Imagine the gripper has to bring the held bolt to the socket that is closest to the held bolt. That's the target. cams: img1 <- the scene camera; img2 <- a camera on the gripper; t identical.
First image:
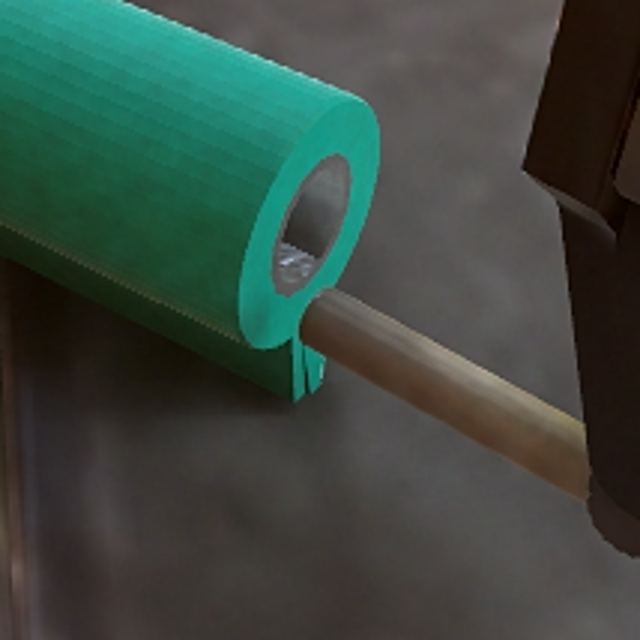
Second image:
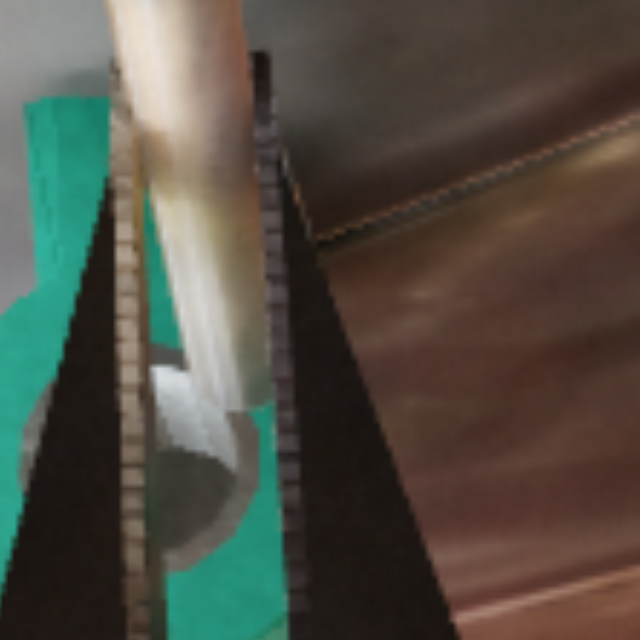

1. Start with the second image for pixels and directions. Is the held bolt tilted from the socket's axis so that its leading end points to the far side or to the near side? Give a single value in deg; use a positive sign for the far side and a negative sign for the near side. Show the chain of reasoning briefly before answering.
Leading end at (240, 367)
30 mm back along its center line: (190, 99)
If it were straight, that would be at (172, 140)
The difference has a component of 33.5 px to the far side
At about 22.88 px/mm, that's 33.5 / 22.88 = 1.5 mm
Its back end leans asin(1.5 / 30) = 3° that way, so its leading end points to the near side
=> -3
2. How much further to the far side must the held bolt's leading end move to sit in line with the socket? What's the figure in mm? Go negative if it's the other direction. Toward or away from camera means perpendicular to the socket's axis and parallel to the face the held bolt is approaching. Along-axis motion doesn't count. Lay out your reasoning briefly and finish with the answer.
The second image: leading end at (240, 367), socket at (139, 458)
The first image: leading end at (313, 313), socket at (312, 225)
Let g be the gap along the axis, d the offset away from the second image's camera, and s the offset to the right in the second image
s ≈ 6.2 mm
In the second image it looks 2.2 mm out along the axis: 0.3 g + 0.95 d - 0.06 s = 2.2
In the first image it looks 2.8 mm out along the axis: 0.93 g + 0.32 d - 0.19 s = 2.8
Solving: g = 3.8 mm, d = 1.5 mm
=> -1.5
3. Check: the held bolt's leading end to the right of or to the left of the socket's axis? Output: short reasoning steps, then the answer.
Leading end at (240, 367), socket at (139, 458)
Gap along the axis ≈ 3.8 mm
Pushed straight in, it lands at (247, 390)
Its miss has a component of 125.3 px right
Scale that way ≈ 20.26 px/mm
Offset = 125.3 / 20.26 = 6.2 mm
=> Right
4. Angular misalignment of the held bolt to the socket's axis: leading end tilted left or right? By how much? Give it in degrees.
2° left
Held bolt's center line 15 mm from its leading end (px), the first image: (484, 407)
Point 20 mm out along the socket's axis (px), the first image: (542, 328)
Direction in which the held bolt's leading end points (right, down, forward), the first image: [-0.81, -0.39, 0.45]
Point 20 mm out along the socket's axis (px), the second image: (84, 331)
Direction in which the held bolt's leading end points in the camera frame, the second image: [0.16, 0.47, 0.87]
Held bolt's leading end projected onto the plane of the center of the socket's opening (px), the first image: (272, 293)
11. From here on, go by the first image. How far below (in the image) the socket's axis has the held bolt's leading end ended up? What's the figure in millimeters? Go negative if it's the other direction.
6.1
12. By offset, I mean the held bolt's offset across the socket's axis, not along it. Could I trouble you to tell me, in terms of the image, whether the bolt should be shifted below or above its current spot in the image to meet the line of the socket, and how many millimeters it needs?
Above, 6.1 mm
